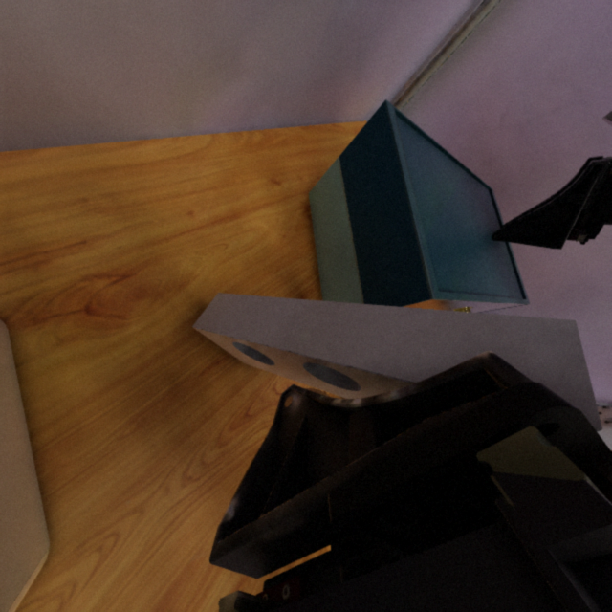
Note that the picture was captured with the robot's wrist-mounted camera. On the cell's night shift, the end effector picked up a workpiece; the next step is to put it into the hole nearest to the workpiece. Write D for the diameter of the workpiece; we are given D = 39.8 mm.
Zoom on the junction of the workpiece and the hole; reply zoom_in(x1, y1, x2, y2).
zoom_in(290, 340, 390, 440)
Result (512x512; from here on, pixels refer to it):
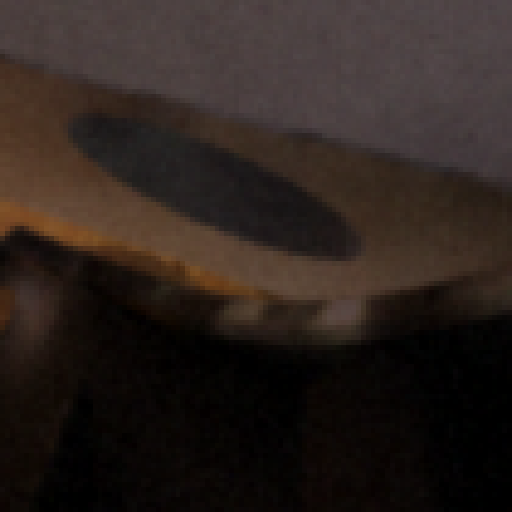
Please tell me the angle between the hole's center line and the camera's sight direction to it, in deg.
76°
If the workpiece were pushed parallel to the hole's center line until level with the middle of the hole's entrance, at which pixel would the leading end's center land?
(203, 195)
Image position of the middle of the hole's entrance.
(209, 190)
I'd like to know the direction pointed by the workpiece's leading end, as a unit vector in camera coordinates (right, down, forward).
[0.52, -0.77, 0.37]
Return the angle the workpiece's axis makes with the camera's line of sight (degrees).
85°
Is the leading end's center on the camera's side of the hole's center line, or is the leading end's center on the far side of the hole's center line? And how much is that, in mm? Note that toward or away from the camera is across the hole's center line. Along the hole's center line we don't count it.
Unclear from this view: probably between 5.0 mm to the camera's side and 6.0 mm to the far side. A closer look or another angle would help.
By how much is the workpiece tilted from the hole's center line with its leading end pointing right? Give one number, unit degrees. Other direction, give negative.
8
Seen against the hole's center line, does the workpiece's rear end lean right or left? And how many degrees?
Left, 8°
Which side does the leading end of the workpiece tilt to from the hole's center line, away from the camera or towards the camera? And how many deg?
Towards, 4°
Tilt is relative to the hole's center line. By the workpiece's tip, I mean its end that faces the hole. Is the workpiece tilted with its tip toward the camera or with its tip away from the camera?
It's tilted 4° with its tip toward the camera.
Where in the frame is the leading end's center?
(178, 267)
